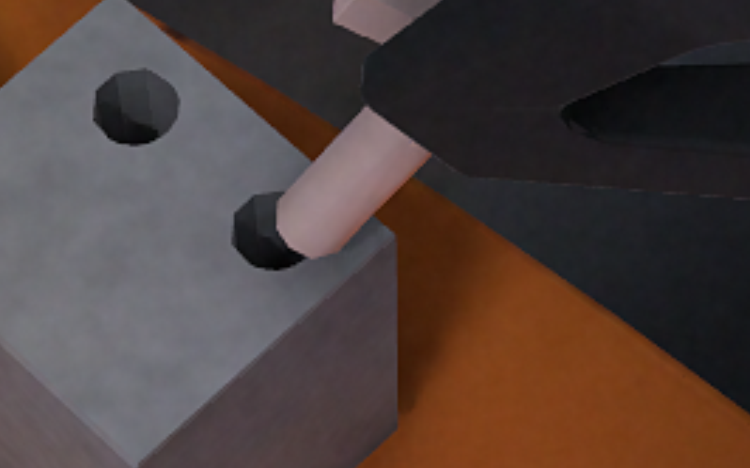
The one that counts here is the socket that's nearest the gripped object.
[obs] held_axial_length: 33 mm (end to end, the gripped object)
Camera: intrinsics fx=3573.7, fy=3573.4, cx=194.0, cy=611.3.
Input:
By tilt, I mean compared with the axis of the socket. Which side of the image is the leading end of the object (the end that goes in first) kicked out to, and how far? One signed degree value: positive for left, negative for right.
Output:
23.7°
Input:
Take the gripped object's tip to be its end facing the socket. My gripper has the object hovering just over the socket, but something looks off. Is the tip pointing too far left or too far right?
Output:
Too far left.
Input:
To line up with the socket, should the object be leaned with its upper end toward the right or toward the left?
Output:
Its upper end should be leaned toward the left.
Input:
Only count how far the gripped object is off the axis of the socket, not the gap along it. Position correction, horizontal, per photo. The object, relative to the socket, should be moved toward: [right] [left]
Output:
Left
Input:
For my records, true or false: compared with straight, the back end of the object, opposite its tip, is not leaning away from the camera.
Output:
True
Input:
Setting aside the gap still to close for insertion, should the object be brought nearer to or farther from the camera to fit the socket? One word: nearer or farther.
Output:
farther
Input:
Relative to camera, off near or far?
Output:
Near
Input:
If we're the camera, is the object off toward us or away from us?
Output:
toward us
